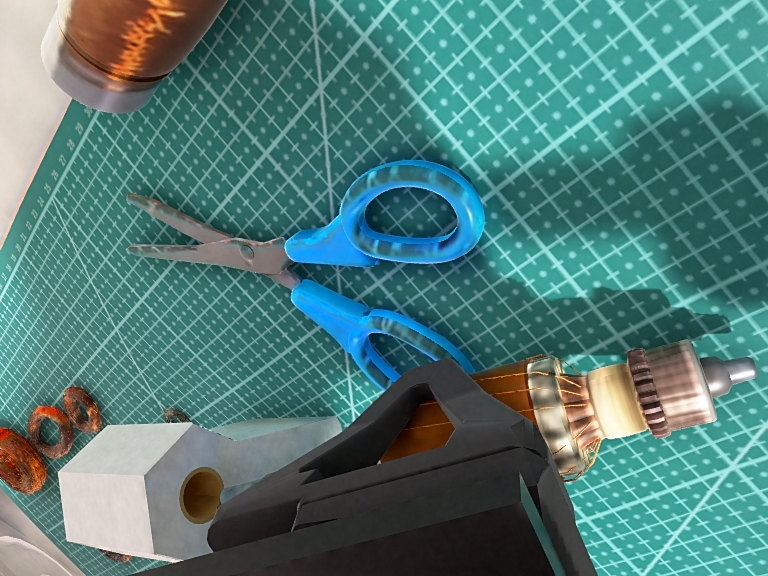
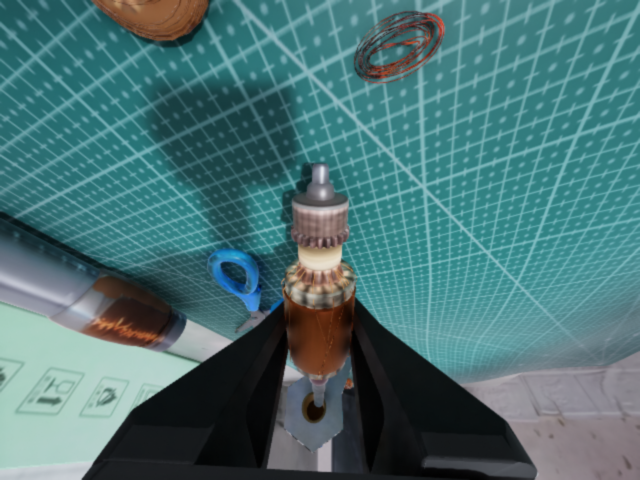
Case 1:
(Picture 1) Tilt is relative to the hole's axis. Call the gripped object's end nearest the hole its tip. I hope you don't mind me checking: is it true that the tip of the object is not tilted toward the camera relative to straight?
No

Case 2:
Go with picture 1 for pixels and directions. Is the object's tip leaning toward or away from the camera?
It's leaning toward the camera.

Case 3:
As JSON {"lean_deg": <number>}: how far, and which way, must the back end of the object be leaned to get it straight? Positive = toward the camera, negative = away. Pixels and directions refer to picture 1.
{"lean_deg": 14}

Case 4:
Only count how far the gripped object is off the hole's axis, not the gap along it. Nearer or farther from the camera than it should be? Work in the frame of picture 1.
farther

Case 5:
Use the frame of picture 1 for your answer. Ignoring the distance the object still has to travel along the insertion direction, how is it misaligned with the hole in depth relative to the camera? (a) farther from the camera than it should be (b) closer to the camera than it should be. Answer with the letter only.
a

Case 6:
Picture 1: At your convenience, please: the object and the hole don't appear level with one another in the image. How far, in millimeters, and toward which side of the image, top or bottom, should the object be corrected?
Toward the top, 0.6 mm

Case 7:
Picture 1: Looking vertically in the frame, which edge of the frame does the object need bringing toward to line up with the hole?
The top edge

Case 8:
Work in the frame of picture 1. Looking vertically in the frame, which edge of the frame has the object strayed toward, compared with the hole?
The bottom edge

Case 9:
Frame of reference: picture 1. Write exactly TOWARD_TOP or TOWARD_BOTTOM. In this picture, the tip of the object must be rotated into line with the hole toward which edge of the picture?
TOWARD_TOP
